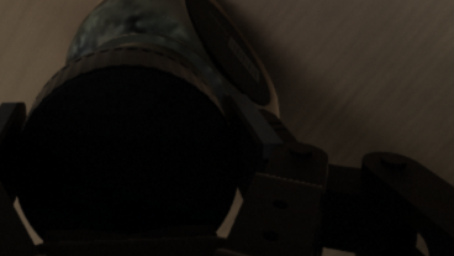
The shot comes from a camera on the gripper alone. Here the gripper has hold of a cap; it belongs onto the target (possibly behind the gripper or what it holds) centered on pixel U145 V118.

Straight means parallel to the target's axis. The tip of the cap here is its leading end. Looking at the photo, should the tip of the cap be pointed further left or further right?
It should be pointed further right.
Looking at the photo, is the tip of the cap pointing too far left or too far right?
It's pointing too far left.
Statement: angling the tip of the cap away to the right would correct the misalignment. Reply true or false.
true
